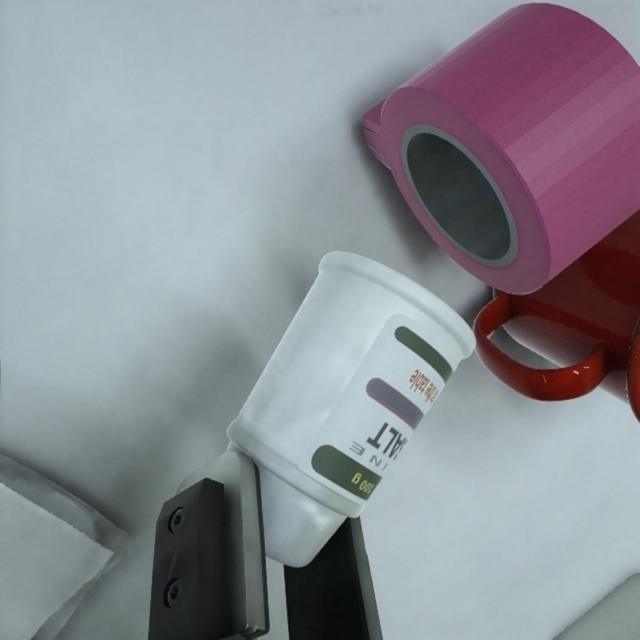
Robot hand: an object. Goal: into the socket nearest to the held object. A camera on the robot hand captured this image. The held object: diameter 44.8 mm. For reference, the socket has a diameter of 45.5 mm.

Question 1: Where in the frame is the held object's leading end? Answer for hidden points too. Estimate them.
(399, 299)
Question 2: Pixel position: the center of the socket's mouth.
(455, 199)
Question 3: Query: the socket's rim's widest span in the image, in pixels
150 px
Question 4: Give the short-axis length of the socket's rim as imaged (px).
65 px
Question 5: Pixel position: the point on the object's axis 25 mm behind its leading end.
(347, 380)
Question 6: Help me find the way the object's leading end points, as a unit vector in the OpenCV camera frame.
[0.55, -0.82, 0.16]
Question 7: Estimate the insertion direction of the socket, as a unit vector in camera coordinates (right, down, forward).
[0.79, -0.60, 0.12]
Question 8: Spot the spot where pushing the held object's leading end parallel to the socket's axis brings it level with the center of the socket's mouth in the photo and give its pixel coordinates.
(511, 213)
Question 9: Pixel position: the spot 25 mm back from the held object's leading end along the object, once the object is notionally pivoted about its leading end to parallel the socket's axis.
(323, 358)
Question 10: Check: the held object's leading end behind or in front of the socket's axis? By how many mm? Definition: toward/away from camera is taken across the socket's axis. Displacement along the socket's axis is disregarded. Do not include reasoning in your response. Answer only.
in front, 22.0 mm
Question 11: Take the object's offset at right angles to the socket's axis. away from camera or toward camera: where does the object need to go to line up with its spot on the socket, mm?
away from camera, 22.0 mm
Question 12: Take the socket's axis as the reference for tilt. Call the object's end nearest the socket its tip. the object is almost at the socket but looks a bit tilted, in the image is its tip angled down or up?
its tip is angled up.
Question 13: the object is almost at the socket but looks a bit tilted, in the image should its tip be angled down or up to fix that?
its tip should be angled down.
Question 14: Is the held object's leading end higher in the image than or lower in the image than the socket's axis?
lower
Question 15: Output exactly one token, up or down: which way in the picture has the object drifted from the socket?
down
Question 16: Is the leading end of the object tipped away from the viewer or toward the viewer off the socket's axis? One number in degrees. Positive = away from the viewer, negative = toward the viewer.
2.7
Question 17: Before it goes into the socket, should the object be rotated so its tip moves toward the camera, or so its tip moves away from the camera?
It should be rotated so its tip moves toward the camera.
